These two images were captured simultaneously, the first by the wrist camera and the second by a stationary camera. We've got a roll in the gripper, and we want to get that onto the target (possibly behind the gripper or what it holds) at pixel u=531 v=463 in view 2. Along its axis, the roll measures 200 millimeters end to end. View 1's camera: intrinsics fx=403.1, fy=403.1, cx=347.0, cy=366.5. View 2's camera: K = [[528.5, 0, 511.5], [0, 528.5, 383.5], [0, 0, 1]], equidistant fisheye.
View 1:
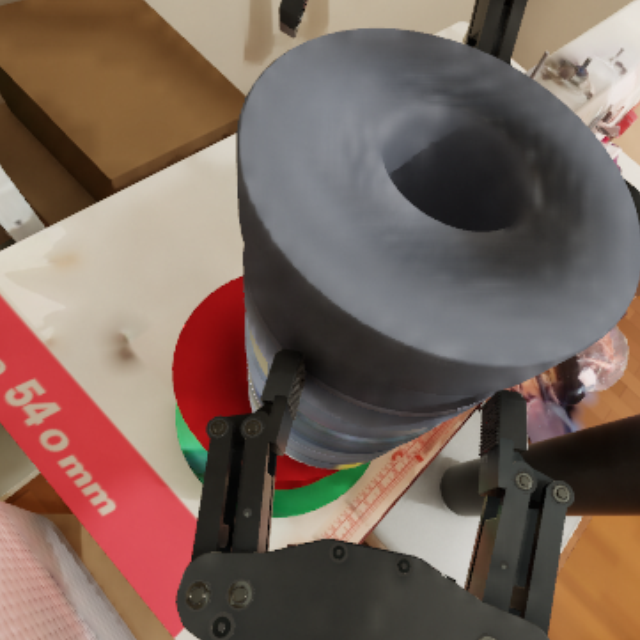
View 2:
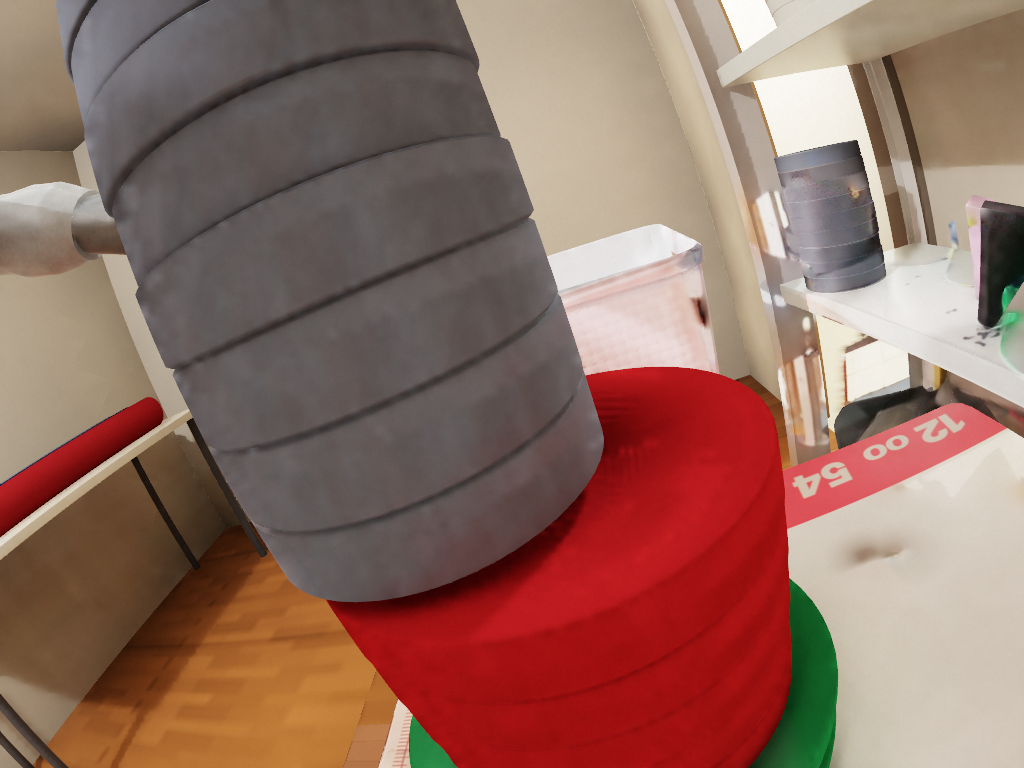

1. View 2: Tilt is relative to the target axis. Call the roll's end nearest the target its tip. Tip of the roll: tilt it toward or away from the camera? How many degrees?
Toward, 1.7°
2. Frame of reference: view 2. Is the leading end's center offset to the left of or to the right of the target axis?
Left
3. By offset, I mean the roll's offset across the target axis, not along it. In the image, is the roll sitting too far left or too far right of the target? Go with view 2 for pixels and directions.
Left
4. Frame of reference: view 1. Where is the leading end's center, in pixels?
[333, 385]
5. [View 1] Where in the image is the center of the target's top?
[292, 364]
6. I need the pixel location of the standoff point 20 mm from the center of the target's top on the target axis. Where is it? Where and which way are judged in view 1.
[294, 354]
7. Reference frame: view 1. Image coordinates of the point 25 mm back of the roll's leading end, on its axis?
[340, 373]
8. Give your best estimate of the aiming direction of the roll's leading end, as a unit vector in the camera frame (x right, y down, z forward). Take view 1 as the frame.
[-0.22, 0.37, 0.90]
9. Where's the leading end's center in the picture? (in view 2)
[435, 483]
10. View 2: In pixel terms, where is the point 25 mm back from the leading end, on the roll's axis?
[406, 422]
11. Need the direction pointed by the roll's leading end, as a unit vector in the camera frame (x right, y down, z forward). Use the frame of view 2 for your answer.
[0.33, 0.89, 0.31]
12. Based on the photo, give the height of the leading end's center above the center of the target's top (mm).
6.9
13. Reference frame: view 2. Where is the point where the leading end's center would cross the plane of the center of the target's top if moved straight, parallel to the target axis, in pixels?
[442, 499]
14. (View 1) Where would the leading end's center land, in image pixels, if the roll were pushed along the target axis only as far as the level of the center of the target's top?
[331, 388]
